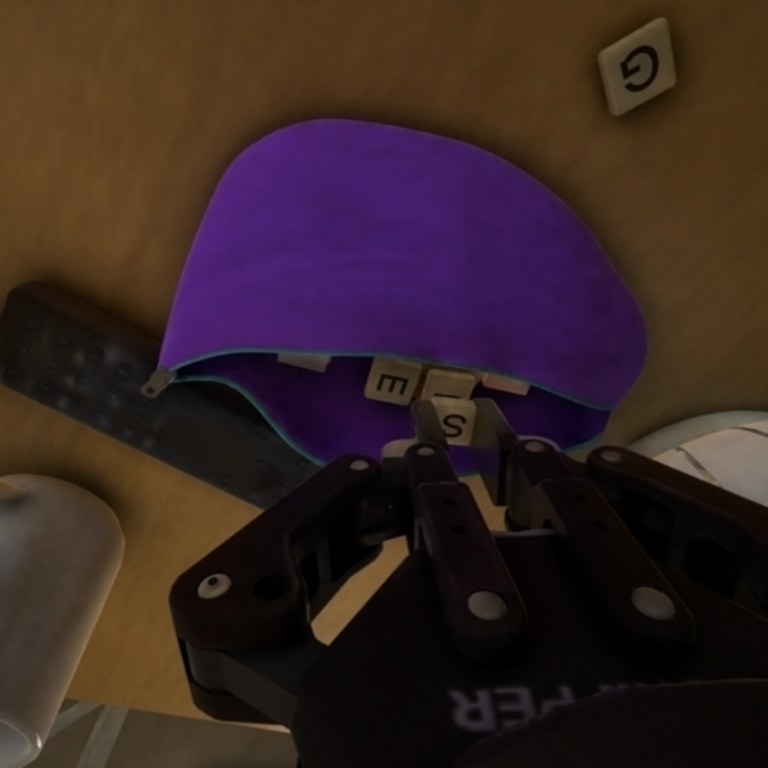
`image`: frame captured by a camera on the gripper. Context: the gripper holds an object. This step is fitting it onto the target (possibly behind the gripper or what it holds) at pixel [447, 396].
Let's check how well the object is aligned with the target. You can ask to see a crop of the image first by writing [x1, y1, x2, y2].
[370, 310, 530, 470]
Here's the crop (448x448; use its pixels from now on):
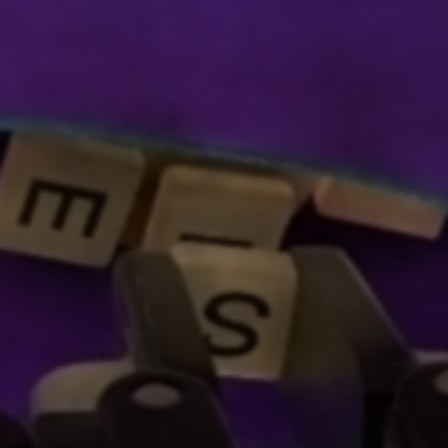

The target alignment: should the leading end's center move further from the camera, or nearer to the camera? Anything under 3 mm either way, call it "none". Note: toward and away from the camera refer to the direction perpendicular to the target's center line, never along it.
further

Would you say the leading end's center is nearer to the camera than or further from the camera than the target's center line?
nearer

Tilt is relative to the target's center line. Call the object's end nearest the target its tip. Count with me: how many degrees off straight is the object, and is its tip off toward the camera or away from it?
3 degrees, toward the camera.

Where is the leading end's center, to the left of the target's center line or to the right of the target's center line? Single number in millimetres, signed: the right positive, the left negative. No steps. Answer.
-1

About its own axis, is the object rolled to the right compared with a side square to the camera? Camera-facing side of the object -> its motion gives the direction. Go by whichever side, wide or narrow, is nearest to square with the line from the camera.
yes

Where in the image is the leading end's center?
(226, 300)

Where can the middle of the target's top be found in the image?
(216, 242)

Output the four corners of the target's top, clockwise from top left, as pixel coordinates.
(168, 180), (299, 198), (261, 300), (137, 285)

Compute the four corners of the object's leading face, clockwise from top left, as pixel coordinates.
(174, 237), (318, 254), (274, 358), (139, 343)

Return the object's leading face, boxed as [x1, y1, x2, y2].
[139, 237, 318, 358]

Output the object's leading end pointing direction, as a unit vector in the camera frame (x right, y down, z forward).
[-0.04, -0.63, 0.78]

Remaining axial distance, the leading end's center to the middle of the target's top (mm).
19 mm

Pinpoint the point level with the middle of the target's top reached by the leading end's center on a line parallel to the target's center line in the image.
(205, 214)
